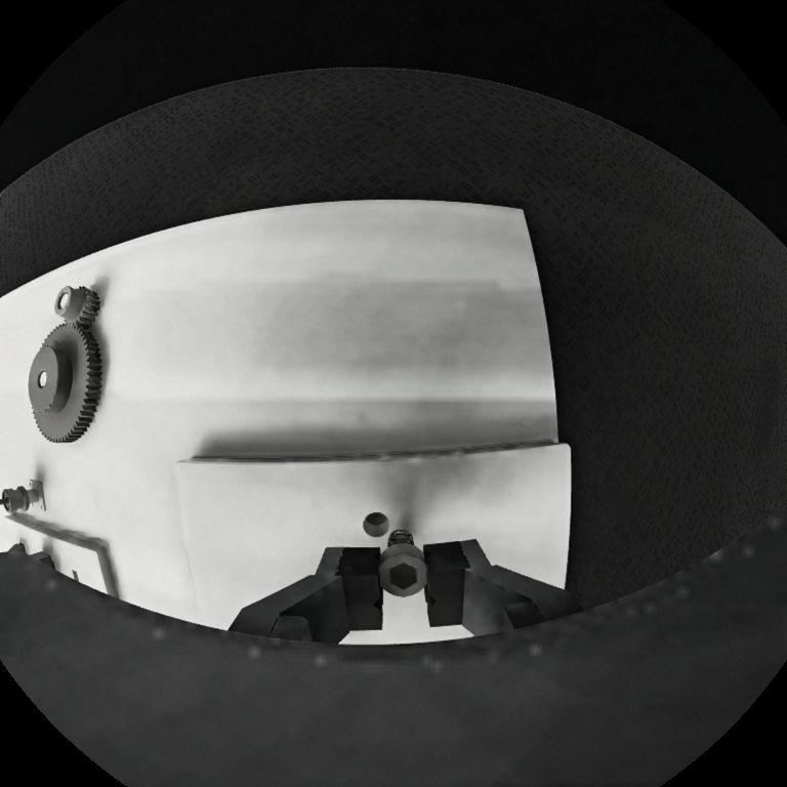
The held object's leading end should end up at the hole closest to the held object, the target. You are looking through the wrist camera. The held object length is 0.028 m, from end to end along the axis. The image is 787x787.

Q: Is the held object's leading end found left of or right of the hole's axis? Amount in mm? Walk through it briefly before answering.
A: Leading end at (400, 540), hole at (376, 524)
Gap along the axis ≈ 4.3 mm
Pushed straight in, it lands at (399, 535)
Its miss has a component of 21.2 px right
Scale that way ≈ 2.94 px/mm
Offset = 21.2 / 2.94 = 7.2 mm
Final answer: 7.2 mm right
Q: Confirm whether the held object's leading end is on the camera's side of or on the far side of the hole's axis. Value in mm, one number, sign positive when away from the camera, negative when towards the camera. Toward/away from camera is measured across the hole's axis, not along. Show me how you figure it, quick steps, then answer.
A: Leading end at (400, 540), hole at (376, 524)
Gap along the axis ≈ 4.3 mm
Pushed straight in, it lands at (399, 535)
Its miss has a component of 14.2 px away from the camera
Scale that way ≈ 2.71 px/mm
Offset = 14.2 / 2.71 = 5.2 mm
Final answer: 5.2
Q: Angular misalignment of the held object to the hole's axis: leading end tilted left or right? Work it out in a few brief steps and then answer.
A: Leading end at (400, 540)
20 mm back along its center line: (402, 563)
If it were straight, that would be at (406, 564)
The difference has a component of 4.0 px left
At about 3.68 px/mm, that's 4.0 / 3.68 = 1.1 mm
Its rear end leans asin(1.1 / 20) = 3° that way, so its leading end points right
Final answer: Right
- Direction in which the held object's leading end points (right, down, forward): [-0.01, 0.11, 0.99]
